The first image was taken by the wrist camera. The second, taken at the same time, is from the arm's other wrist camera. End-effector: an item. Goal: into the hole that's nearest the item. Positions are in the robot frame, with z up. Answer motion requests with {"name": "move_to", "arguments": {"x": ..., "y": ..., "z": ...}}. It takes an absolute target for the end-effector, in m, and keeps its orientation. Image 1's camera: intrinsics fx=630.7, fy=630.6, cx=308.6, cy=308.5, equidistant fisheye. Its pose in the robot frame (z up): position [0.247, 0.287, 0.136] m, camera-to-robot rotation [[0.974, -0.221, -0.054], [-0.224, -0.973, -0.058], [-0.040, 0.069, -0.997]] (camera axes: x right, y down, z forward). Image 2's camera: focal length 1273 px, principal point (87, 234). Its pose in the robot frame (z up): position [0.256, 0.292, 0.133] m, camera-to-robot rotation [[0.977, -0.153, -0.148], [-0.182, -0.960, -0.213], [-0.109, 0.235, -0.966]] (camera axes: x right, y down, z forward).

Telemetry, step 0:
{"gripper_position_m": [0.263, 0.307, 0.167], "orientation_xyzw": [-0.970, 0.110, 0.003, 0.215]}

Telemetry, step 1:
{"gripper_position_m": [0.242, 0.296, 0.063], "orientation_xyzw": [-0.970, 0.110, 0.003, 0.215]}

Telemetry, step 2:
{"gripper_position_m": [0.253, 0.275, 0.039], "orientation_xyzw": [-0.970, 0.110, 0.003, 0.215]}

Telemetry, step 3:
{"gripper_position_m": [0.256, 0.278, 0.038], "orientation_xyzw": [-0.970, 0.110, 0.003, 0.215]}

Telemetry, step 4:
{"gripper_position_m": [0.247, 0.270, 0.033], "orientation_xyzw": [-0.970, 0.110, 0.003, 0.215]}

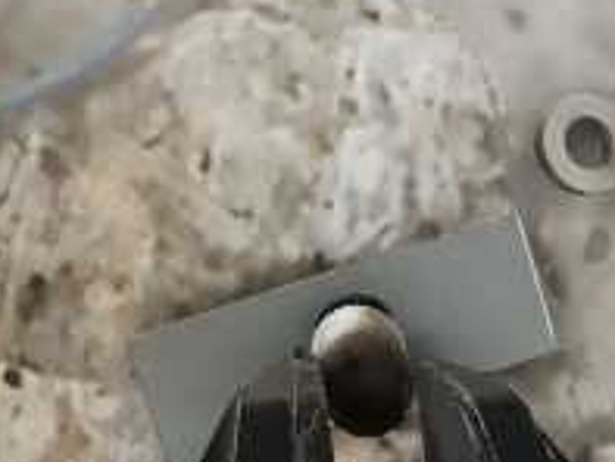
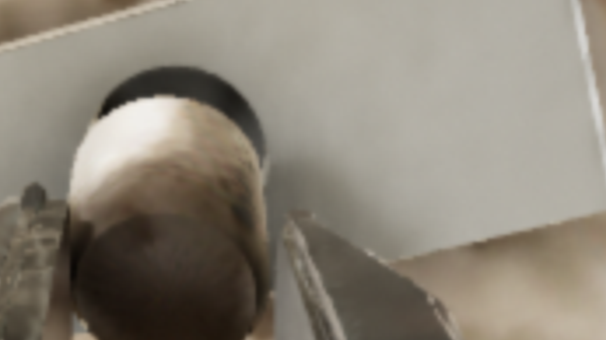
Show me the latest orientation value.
[-0.970, 0.110, 0.003, 0.215]
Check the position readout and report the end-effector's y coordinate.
0.270 m
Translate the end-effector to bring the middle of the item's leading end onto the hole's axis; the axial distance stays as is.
{"name": "move_to", "arguments": {"x": 0.247, "y": 0.270, "z": 0.033}}
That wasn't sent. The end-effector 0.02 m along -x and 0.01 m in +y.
{"name": "move_to", "arguments": {"x": 0.227, "y": 0.280, "z": 0.033}}
